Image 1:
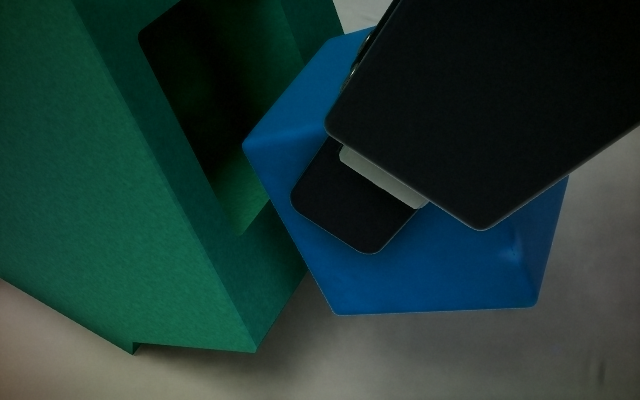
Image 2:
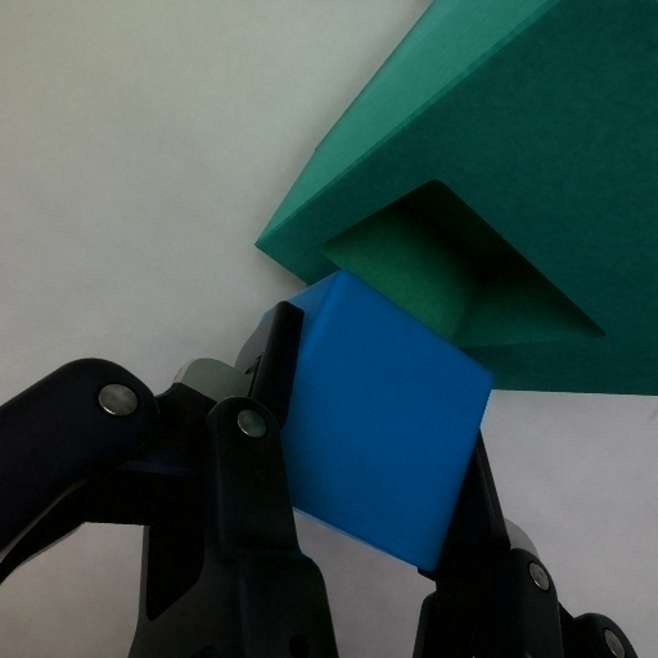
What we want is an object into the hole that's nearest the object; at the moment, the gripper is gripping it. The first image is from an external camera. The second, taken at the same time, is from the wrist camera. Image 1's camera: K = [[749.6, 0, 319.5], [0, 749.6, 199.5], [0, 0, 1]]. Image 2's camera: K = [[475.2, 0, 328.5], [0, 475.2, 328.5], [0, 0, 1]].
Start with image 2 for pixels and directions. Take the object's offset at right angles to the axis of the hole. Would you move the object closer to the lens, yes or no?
Yes
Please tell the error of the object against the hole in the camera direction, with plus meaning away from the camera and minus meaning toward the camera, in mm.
+24.6 mm
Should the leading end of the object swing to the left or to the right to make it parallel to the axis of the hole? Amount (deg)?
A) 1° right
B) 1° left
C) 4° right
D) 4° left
C
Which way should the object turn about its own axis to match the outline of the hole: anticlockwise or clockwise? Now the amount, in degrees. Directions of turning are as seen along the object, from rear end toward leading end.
1° clockwise
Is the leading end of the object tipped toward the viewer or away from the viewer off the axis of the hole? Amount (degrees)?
3° away
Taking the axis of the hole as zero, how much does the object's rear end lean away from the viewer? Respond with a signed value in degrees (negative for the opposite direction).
-3
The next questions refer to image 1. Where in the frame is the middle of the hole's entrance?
[247, 87]
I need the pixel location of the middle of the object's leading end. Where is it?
[329, 173]
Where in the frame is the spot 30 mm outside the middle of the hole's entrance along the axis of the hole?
[359, 70]
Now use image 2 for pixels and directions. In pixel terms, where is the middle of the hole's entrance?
[443, 286]
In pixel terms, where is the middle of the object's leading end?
[370, 338]
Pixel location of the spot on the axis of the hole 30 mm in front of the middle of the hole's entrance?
[389, 398]
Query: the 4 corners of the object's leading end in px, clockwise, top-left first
[265, 309], [344, 263], [499, 374], [386, 385]
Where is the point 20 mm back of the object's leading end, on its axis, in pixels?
[342, 402]
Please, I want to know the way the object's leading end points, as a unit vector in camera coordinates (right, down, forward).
[0.40, -0.84, 0.37]
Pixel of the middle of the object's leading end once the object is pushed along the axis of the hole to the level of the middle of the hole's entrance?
[387, 305]
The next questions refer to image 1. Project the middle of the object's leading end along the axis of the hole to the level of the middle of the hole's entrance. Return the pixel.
[291, 176]
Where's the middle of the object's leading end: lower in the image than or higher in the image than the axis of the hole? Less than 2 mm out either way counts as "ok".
lower
